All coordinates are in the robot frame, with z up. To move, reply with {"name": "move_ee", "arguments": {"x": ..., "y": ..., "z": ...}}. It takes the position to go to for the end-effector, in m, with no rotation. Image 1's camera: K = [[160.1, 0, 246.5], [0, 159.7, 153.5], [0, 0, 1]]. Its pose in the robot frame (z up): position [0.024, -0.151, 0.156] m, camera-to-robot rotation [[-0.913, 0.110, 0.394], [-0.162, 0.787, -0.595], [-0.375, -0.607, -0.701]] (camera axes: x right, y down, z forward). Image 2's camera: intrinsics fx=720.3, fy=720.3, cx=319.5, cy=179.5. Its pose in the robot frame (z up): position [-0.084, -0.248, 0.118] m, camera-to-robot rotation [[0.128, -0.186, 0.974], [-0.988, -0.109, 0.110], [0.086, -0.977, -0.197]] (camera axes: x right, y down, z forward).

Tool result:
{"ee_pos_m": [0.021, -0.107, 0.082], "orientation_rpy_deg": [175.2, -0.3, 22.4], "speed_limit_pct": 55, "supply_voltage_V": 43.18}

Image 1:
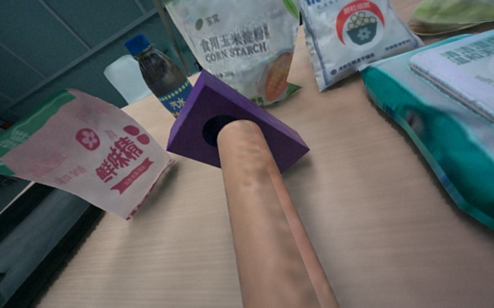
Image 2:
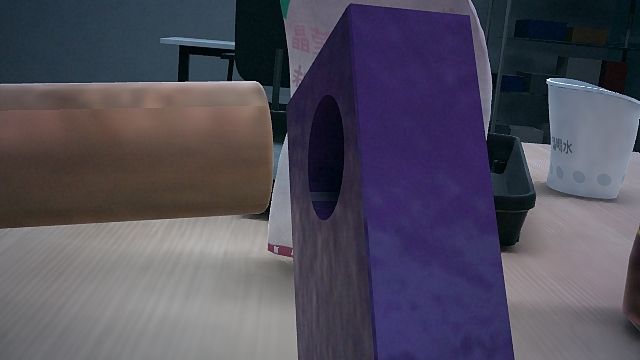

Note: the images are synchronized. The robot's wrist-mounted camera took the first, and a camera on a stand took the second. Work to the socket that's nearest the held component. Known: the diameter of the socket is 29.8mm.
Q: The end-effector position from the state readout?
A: [0.021, -0.107, 0.082]
